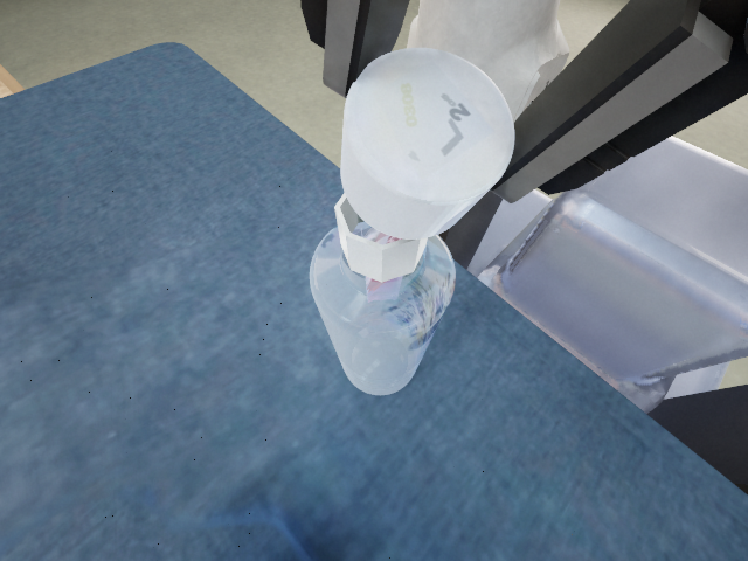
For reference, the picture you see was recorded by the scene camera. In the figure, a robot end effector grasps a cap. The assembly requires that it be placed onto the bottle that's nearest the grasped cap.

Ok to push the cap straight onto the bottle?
Not yet. Swing the cap's back end 9° left and 16° to the far side, pivoting on its bottom. Shift the cap 5.4 mm left and 1.2 mm to the near side. Then push it straight on.
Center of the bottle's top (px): (383, 207)
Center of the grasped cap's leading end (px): (406, 178)
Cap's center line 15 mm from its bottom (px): (424, 140)
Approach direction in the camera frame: [0.00, 0.49, 0.87]
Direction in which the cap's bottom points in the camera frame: [-0.14, 0.21, 0.97]
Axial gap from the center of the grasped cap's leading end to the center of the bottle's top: 9.8 mm
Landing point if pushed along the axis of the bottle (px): (403, 206)
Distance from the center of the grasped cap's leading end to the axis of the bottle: 5.6 mm
